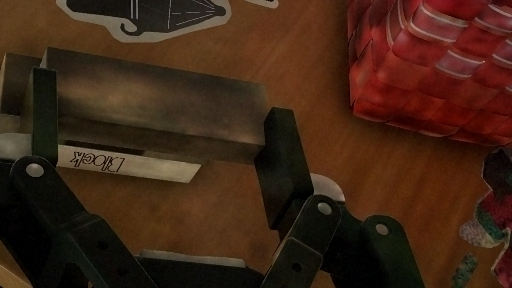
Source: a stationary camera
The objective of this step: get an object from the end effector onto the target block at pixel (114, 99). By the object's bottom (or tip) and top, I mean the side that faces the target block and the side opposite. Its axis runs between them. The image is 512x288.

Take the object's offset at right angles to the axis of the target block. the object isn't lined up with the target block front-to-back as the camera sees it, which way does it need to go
back, away from the camera

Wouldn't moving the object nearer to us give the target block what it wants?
No

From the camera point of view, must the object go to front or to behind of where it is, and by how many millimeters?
To behind, 5.5 mm

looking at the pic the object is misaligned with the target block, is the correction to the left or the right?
to the left

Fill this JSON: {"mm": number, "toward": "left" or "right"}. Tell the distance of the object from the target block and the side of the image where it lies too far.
{"mm": 13.1, "toward": "right"}

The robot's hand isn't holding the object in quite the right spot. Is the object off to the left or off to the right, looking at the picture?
It's off to the right.
